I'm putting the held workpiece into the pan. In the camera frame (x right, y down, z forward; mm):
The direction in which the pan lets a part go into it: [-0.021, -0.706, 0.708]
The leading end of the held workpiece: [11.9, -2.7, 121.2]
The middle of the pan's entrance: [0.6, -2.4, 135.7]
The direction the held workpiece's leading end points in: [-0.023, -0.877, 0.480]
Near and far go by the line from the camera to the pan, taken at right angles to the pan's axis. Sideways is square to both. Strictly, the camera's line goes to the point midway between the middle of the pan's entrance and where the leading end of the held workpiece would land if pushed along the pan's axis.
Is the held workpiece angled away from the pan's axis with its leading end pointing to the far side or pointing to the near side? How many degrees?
Near side, 16 degrees
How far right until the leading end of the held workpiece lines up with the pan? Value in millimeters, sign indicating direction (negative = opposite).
-12.0
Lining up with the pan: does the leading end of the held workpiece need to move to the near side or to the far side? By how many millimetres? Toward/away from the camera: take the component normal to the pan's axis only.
Far side, 9.4 mm
